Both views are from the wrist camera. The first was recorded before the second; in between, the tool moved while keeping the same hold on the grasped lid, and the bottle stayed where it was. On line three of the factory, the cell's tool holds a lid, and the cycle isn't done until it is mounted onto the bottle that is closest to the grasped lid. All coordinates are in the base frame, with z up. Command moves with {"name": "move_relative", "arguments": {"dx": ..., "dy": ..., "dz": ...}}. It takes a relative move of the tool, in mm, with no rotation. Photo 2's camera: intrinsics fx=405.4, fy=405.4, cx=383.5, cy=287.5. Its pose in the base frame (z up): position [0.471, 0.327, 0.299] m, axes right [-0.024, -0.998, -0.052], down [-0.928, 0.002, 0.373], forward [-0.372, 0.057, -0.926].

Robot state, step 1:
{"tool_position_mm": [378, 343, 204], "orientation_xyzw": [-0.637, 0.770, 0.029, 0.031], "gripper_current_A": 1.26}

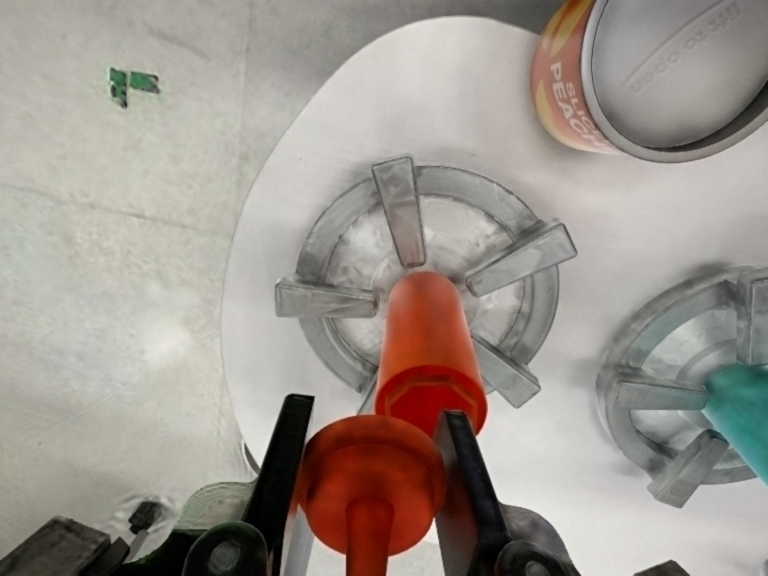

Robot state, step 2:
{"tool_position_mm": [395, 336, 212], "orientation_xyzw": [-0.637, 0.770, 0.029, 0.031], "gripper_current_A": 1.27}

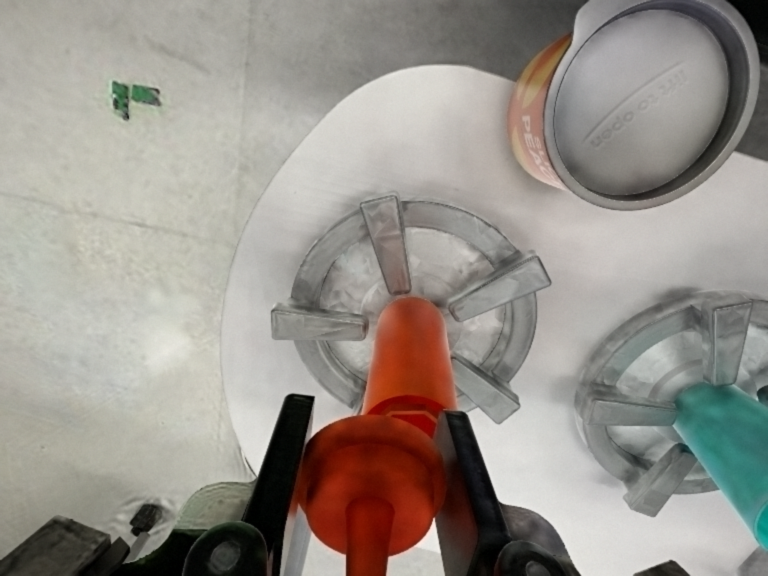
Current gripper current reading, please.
1.27 A
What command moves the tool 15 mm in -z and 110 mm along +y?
{"name": "move_relative", "arguments": {"dx": 0, "dy": 110, "dz": -15}}
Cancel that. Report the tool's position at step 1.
[378, 343, 204]
